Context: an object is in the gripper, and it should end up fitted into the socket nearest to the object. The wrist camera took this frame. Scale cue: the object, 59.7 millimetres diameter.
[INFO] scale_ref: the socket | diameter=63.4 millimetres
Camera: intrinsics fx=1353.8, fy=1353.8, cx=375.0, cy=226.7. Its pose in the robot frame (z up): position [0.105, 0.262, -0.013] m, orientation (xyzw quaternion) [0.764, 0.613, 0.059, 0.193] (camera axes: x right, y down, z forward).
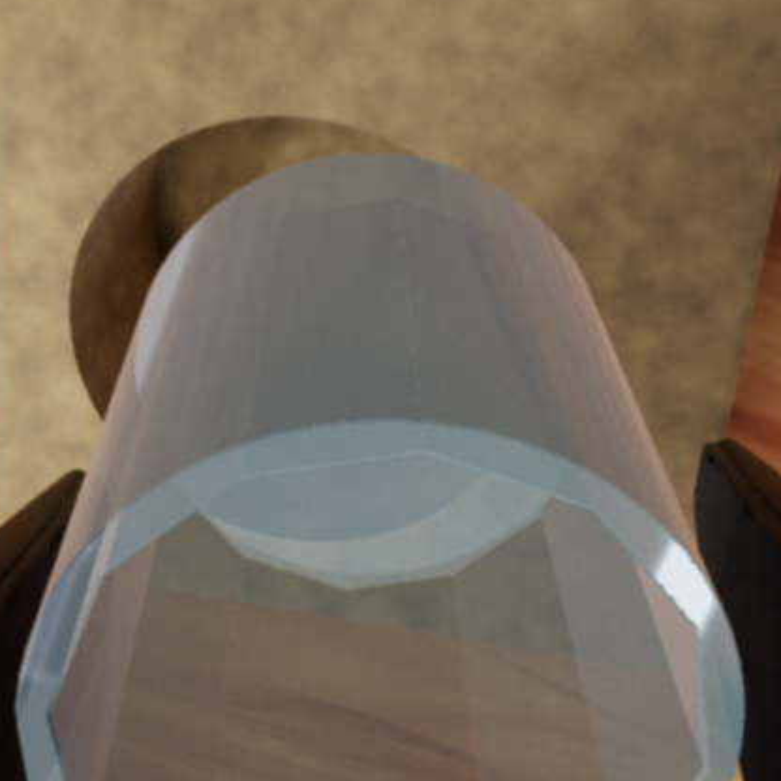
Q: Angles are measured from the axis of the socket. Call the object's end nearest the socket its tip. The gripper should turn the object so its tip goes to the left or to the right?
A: So the tip goes to the right.
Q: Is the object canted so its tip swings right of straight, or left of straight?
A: Left
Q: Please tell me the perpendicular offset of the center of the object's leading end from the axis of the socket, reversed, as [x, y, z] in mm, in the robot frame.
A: [-2.5, -11.1, 0.0]
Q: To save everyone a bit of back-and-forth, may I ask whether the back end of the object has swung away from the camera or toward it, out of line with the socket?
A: Toward
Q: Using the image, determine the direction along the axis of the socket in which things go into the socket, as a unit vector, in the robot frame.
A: [0.00, 0.00, -1.00]
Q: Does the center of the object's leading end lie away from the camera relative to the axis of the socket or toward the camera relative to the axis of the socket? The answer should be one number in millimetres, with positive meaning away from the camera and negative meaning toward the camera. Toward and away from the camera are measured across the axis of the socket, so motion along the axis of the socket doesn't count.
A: -4
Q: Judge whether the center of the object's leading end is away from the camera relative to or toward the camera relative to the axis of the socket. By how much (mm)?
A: toward, 4 mm
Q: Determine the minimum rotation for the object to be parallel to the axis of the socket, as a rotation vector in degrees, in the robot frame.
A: [9, -1, 0]
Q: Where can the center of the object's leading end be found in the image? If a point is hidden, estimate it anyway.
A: (369, 376)
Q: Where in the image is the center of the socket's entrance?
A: (295, 342)
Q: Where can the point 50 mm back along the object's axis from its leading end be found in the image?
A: (377, 622)
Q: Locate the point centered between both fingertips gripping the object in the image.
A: (370, 441)
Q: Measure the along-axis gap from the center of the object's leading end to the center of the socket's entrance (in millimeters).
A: 9 mm
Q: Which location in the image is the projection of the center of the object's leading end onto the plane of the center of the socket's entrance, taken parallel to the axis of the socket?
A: (379, 345)
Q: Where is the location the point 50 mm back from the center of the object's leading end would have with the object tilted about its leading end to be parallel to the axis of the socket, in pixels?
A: (289, 626)
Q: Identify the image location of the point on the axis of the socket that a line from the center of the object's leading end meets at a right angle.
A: (282, 372)
